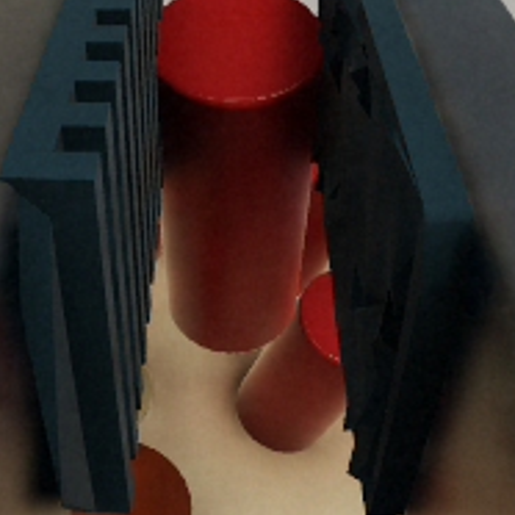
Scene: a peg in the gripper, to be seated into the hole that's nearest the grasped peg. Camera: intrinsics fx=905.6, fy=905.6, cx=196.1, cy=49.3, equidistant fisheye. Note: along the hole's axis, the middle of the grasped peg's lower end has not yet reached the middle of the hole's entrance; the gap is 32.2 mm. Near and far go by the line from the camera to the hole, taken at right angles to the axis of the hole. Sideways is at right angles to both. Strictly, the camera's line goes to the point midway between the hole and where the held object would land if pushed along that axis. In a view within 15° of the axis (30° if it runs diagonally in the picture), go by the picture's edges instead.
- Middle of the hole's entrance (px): (104, 386)
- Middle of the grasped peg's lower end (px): (231, 299)
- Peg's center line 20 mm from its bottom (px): (233, 193)
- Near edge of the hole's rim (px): (84, 427)
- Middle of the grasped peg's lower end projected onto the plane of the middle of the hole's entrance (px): (172, 407)
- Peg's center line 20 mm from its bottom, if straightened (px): (286, 197)
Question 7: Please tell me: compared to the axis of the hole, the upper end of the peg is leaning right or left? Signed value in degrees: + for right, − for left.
-13.7
